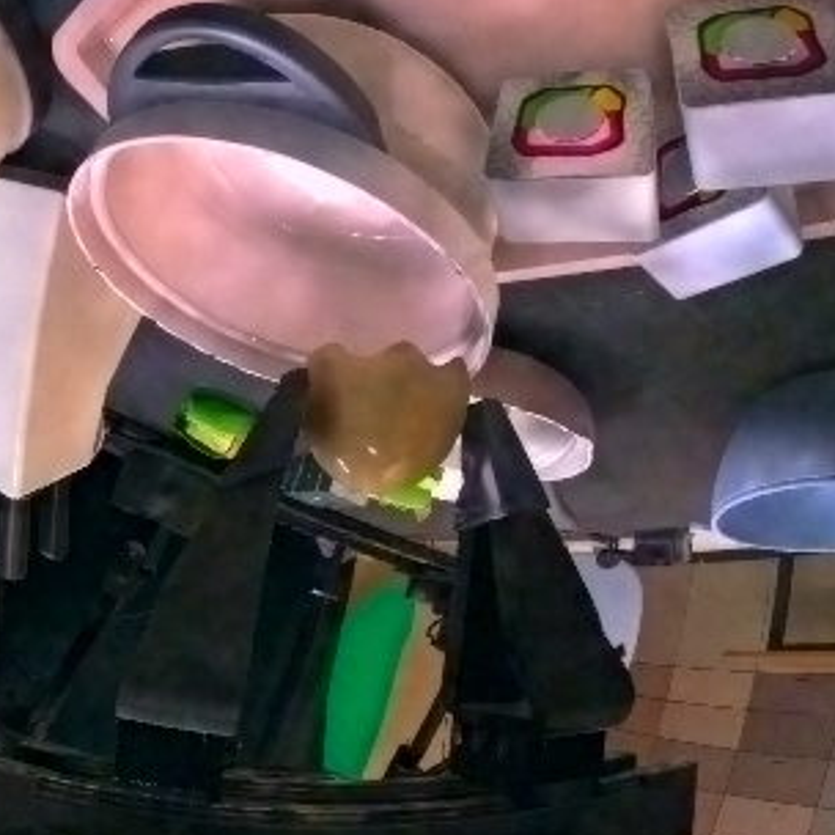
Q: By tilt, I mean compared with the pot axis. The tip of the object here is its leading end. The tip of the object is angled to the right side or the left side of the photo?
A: It is angled to the left side.
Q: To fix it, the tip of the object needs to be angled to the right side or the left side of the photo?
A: It needs to be angled to the right side.
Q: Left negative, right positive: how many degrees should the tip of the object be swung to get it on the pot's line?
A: 7°
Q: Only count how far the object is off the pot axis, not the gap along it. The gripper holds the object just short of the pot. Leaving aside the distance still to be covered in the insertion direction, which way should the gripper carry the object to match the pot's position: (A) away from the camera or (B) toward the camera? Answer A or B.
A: A
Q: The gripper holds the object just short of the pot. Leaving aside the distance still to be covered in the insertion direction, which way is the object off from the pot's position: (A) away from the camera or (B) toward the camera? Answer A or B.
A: B
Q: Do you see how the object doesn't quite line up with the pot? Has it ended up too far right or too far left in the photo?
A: It's ended up too far right.
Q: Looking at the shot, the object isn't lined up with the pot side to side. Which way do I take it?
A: Left
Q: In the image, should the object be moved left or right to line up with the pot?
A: Left
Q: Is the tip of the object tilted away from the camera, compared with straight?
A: No
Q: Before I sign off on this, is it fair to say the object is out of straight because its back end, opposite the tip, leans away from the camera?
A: Yes
